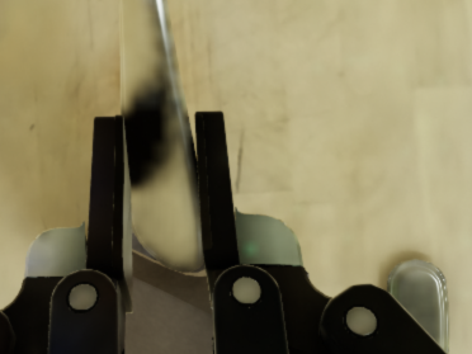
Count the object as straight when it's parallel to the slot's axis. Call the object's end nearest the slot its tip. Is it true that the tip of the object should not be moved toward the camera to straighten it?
No
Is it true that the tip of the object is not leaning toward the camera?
Yes
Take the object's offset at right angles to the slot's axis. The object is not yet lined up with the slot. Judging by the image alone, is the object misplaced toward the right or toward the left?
Toward the right
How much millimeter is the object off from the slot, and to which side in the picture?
1 mm to the right
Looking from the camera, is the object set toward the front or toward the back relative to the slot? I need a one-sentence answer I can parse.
It is set toward the front.
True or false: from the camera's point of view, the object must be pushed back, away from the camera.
True
